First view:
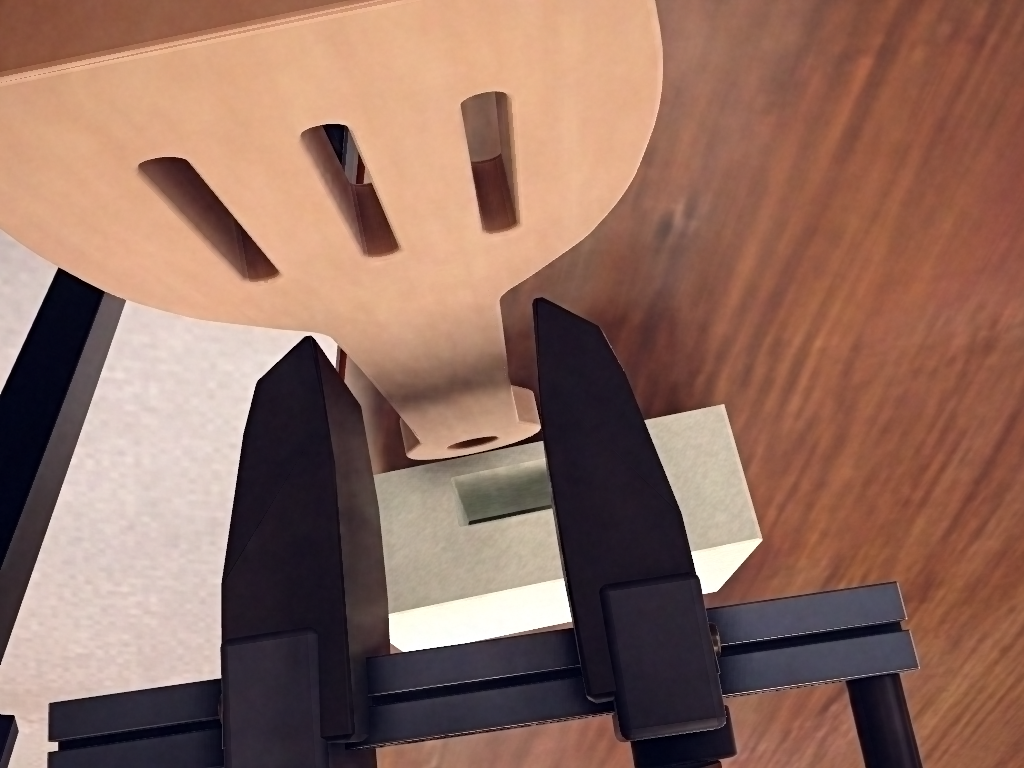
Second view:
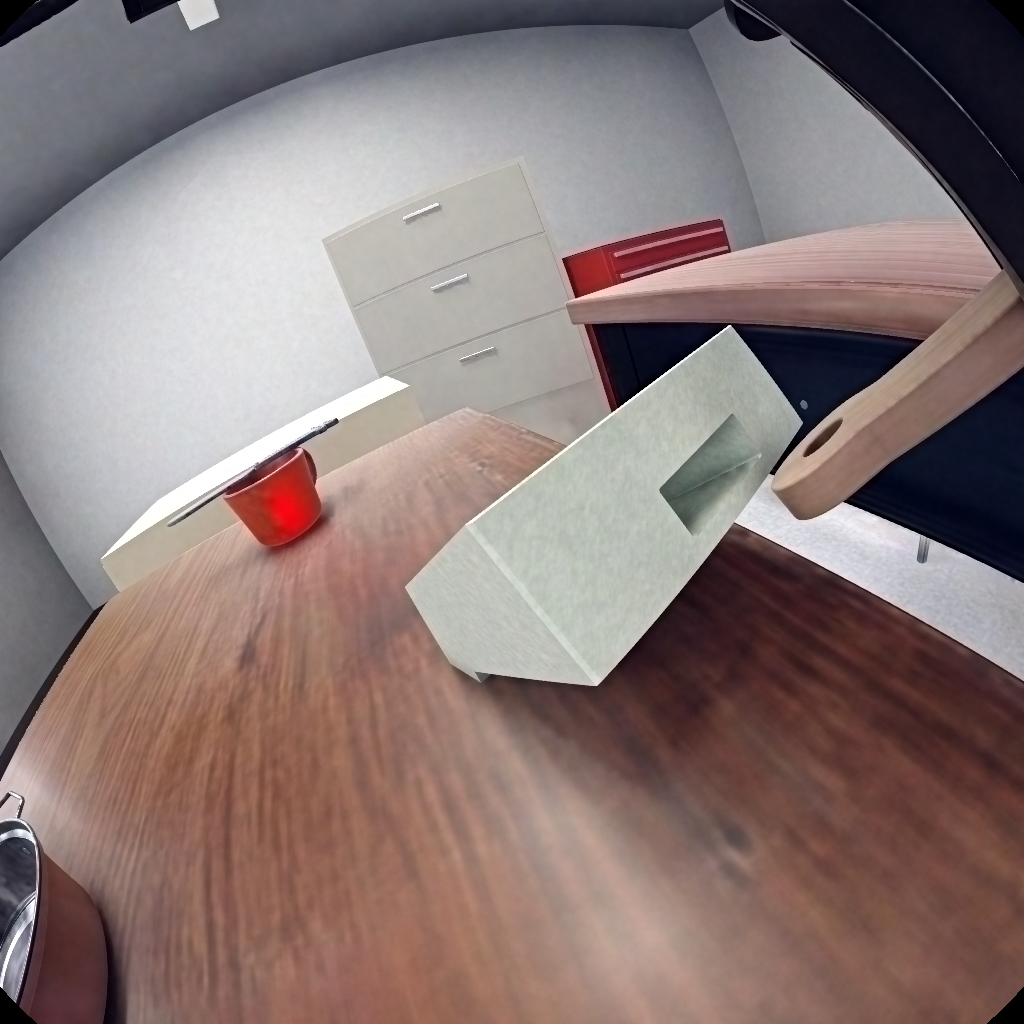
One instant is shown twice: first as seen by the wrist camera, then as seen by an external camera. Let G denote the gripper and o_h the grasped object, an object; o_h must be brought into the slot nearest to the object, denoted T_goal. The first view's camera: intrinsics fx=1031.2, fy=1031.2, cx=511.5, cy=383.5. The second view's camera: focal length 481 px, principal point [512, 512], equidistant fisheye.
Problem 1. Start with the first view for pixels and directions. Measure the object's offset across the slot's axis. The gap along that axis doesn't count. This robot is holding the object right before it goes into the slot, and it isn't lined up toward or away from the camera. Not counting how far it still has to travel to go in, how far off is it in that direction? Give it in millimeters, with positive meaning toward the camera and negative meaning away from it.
-11 mm
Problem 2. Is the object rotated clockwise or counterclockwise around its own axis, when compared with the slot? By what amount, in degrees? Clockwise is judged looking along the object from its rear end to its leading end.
counterclockwise, 1°
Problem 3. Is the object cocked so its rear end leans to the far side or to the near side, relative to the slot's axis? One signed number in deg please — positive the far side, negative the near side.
-9
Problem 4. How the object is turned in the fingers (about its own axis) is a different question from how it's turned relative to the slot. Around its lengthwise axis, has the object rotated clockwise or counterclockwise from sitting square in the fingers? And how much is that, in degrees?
counterclockwise, 4°
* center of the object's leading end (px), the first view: [475, 435]
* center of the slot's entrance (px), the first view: [524, 487]
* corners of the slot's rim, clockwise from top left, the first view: [449, 477], [589, 449], [600, 498], [458, 527]
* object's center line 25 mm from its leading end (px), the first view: [465, 412]
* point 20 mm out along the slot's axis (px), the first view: [520, 460]
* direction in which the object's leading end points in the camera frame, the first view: [0.03, 0.20, 0.98]
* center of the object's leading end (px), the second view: [787, 486]
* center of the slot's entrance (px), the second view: [716, 469]
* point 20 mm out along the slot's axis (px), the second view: [801, 424]
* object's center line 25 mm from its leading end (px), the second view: [888, 414]
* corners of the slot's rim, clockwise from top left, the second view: [732, 412], [762, 454], [694, 539], [657, 489]
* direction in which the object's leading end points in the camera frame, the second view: [-0.25, 0.39, 0.89]
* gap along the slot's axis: 6 mm
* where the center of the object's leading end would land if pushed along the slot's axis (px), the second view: [766, 495]
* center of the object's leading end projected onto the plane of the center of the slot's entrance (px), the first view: [477, 443]
